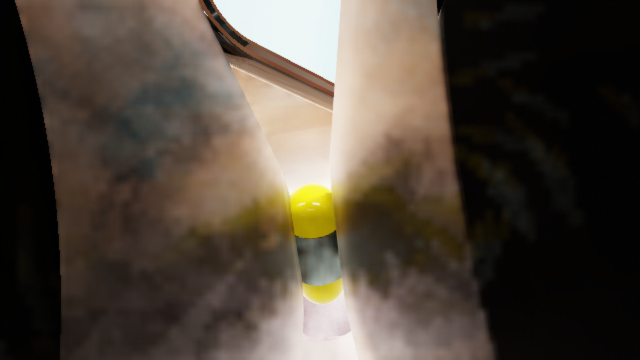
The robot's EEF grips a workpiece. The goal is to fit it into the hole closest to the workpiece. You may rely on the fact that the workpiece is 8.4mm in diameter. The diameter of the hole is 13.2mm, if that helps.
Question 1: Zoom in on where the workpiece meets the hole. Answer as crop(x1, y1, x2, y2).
crop(250, 110, 500, 360)
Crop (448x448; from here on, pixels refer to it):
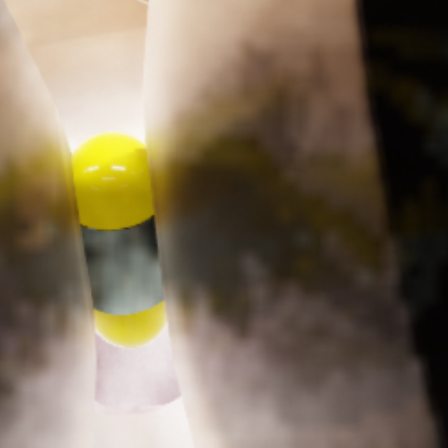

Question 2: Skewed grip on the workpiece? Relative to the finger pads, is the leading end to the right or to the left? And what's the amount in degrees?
0.0°

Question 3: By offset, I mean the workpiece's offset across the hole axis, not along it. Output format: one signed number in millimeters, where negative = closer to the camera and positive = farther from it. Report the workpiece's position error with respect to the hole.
-3.3

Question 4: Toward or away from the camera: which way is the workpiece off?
Toward the camera

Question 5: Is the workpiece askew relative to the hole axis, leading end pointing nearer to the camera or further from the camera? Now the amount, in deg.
nearer, 0.6°
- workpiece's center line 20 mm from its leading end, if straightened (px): (111, 157)
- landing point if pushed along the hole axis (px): (139, 384)
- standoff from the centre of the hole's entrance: 0.0061 m
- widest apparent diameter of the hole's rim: 131 px
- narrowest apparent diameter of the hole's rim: 93 px
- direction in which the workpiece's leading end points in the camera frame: [0.11, 0.86, 0.49]
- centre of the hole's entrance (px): (138, 360)
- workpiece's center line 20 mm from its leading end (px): (109, 156)
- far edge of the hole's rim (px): (133, 316)
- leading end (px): (133, 337)
